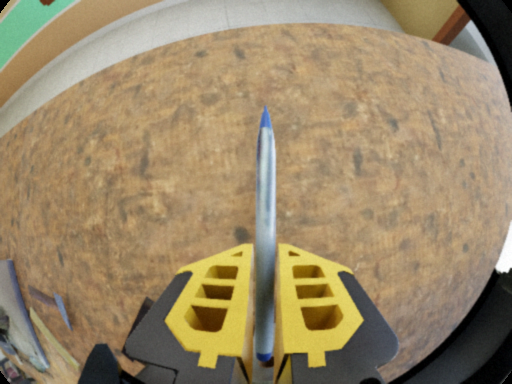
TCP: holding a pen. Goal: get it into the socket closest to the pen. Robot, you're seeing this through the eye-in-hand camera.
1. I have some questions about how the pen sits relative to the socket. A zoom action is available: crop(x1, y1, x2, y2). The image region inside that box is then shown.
crop(200, 284, 300, 384)
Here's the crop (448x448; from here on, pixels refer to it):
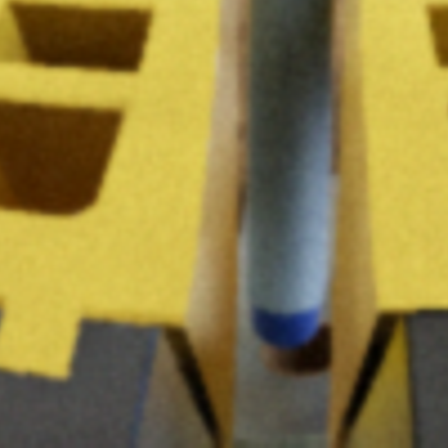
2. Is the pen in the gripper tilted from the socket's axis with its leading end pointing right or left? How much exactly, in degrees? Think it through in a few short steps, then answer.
Leading end at (284, 333)
30 mm back along its center line: (289, 134)
If it were straight, that would be at (244, 133)
The difference has a component of 43.6 px right
At about 9.08 px/mm, that's 43.6 / 9.08 = 4.8 mm
Its back end leans asin(4.8 / 30) = 9° that way, so its leading end points left
Final answer: left, 9°
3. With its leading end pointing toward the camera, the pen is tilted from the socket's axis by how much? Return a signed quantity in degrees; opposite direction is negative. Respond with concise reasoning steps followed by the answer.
If it were straight, the pen would be seen about 52° from end-on
It's seen about 50° from end-on
Its back end leans 52 - 50 = 2° toward the camera, so its leading end points away from the camera
Final answer: -2
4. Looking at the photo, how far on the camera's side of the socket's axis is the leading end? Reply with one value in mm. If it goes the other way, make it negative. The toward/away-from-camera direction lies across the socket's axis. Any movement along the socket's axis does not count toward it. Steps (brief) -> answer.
Leading end at (284, 333), socket at (308, 348)
Gap along the axis ≈ 2.3 mm
Pushed straight in, it lands at (287, 346)
Its miss has a component of 5.2 px away from the camera
Scale that way ≈ 4.69 px/mm
Offset = 5.2 / 4.69 = 1.1 mm
Final answer: -1.1
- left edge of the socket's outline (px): (265, 355)
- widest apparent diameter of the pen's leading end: 64 px
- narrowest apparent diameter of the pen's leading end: 37 px
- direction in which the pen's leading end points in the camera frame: [0.00, 1.00, -0.07]
